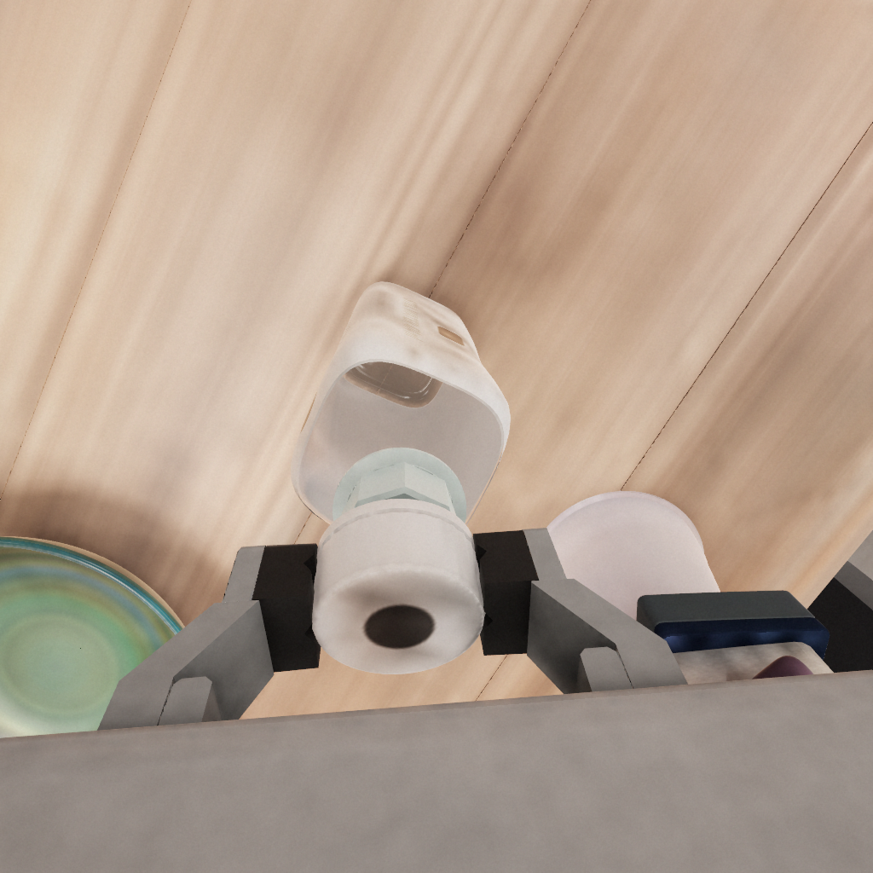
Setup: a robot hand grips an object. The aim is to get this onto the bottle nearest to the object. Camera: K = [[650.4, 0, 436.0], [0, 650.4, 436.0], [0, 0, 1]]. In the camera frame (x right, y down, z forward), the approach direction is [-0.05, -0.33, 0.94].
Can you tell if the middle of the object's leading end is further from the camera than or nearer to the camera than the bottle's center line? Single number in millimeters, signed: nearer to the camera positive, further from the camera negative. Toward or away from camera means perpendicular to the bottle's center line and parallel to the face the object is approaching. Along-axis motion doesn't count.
0
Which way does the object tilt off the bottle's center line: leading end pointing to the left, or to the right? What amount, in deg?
2° left
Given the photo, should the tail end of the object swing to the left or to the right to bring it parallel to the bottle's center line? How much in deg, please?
2° left
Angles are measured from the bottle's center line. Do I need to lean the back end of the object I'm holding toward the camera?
Yes.
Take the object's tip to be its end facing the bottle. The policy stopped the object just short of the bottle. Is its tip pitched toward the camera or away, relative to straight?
Its tip is pitched toward the camera.
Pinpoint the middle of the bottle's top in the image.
[400, 544]
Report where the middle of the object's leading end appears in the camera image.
[396, 554]
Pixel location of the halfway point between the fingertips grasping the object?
[397, 559]
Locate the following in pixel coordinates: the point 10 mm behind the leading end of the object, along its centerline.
[398, 594]
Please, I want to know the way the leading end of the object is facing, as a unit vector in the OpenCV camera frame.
[-0.08, -0.61, 0.79]
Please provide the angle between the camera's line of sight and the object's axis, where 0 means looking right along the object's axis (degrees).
48
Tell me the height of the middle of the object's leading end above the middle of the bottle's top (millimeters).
5
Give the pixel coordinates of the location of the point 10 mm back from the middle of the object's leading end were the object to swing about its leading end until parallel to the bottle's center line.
[396, 581]
